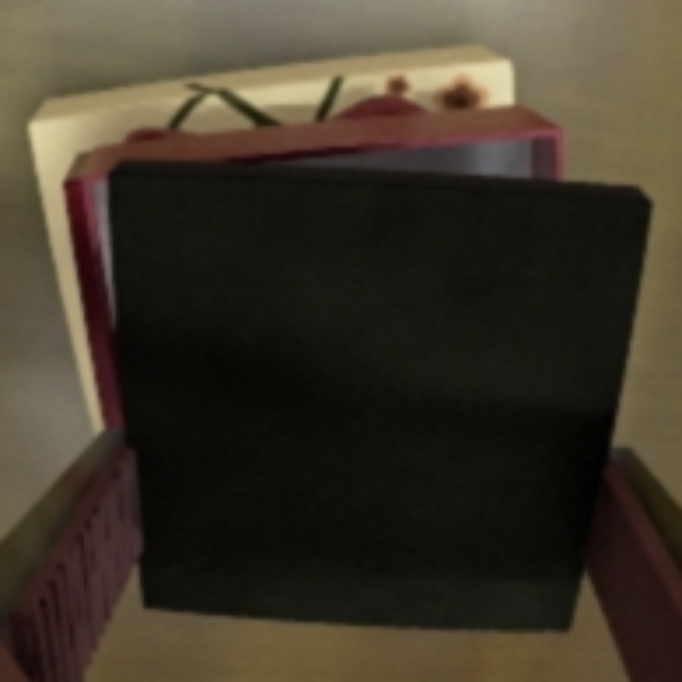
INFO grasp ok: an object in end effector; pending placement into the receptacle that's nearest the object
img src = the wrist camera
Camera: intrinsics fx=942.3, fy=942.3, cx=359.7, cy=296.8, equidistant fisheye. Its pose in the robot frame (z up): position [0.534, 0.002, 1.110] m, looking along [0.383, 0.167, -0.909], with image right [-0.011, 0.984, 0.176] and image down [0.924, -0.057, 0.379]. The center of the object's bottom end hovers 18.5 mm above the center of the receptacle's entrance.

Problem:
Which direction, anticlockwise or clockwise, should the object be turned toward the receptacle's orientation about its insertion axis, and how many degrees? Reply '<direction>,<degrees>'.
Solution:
anticlockwise,6
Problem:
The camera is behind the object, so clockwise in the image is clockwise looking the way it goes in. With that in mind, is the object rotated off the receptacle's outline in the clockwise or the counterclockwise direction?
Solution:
It's rotated off in the clockwise direction.
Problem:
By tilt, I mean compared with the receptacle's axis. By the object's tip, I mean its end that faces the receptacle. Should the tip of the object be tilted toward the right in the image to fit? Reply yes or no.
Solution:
no
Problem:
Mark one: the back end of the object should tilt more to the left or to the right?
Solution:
right
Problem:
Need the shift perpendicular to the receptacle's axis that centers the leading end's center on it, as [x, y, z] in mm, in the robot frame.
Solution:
[3.5, -0.7, 0.0]
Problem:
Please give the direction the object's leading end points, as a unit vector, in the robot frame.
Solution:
[-0.01, 0.21, -0.98]
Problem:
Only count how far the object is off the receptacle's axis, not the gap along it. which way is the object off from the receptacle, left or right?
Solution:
right
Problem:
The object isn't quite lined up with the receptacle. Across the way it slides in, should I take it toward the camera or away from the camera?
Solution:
away
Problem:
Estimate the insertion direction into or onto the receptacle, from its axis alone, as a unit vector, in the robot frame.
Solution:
[0.00, 0.00, -1.00]
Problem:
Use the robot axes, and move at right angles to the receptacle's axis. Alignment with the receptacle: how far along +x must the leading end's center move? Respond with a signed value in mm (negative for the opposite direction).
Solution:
3.5
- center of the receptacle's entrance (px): x=345, y=378
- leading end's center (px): x=368, y=411
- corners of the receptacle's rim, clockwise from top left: x=88, y=182, x=557, y=134, x=544, y=525, x=163, y=583
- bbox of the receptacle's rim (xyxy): [88, 134, 557, 583]
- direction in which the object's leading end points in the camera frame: [0.04, -0.39, 0.92]
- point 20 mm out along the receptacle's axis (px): x=365, y=435
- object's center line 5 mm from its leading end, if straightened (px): x=374, y=426
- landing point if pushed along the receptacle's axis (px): x=349, y=360
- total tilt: 12°
